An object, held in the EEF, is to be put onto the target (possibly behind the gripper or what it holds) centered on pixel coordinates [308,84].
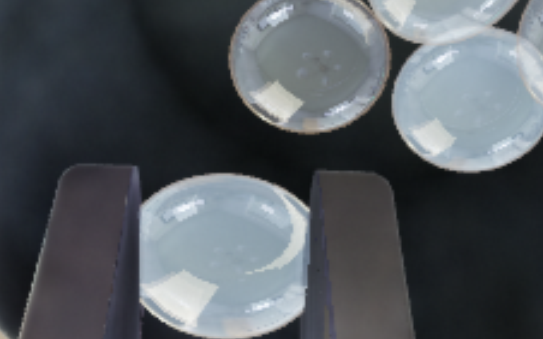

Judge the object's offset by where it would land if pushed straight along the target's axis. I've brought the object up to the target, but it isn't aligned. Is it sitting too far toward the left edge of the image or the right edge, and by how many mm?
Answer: The left edge, 7.3 mm

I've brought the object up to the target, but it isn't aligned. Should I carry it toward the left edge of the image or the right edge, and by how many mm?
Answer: The right edge, 7.3 mm

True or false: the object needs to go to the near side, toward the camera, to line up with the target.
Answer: True

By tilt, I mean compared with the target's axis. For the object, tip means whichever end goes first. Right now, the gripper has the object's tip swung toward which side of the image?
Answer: Left

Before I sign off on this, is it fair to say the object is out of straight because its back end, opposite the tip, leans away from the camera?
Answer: Yes
